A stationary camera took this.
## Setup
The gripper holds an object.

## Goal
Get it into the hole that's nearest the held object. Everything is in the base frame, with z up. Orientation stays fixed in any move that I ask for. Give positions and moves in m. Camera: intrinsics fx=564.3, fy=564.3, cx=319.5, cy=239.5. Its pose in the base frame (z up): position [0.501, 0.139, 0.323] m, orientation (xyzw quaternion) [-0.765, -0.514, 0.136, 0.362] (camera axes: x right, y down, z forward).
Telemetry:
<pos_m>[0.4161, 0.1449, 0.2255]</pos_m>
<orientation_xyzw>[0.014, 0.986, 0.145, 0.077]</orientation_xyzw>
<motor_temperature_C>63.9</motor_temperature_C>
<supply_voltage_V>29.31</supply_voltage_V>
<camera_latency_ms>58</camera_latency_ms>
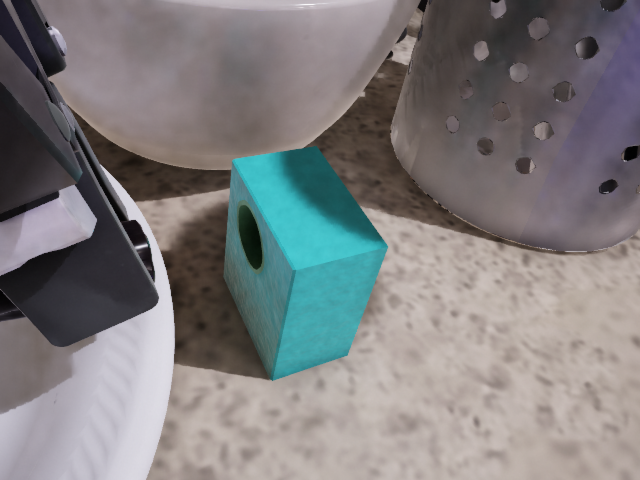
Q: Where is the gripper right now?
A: [0.4161, 0.1449, 0.2255]

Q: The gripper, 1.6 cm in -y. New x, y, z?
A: [0.4161, 0.1289, 0.2255]

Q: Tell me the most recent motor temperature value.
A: 63.9 C
